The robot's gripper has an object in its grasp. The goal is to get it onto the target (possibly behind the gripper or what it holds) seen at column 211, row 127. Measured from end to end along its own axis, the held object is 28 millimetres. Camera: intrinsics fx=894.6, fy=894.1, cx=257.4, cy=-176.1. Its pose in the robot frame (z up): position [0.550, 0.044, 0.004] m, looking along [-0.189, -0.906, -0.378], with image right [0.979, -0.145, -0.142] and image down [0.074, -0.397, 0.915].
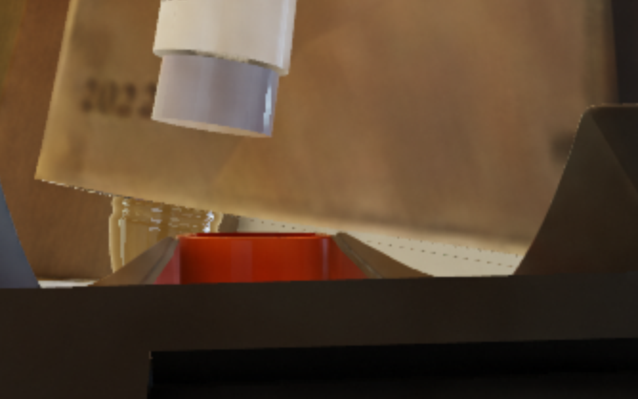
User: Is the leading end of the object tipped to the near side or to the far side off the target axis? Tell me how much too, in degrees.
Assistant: 0°
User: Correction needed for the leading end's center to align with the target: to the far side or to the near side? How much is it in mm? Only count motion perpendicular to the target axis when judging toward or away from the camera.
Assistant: Hard to tell from this view: somewhere between 8.0 mm to the near side and 14.0 mm to the far side. I'd look again from closer, or from another side.
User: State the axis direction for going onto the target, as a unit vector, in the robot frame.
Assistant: [0.00, 0.00, -1.00]
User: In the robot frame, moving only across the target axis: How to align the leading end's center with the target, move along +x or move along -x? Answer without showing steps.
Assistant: -x
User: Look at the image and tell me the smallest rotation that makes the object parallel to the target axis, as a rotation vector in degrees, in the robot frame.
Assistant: [-1, -8, 0]
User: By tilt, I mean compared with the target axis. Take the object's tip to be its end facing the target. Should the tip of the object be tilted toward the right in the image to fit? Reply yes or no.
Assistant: yes
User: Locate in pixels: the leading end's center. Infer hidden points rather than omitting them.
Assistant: (254, 234)
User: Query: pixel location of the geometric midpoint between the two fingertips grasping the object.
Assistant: (247, 257)
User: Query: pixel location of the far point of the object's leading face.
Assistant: (253, 231)
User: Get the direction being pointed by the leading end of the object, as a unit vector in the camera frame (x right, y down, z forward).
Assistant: [0.00, -0.92, 0.38]
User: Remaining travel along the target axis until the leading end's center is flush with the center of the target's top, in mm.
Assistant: 16.2 mm
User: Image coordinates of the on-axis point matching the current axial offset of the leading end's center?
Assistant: (196, 224)
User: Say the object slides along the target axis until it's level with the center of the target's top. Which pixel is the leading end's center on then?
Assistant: (268, 135)
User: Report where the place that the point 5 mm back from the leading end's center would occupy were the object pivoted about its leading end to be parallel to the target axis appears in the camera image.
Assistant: (250, 266)
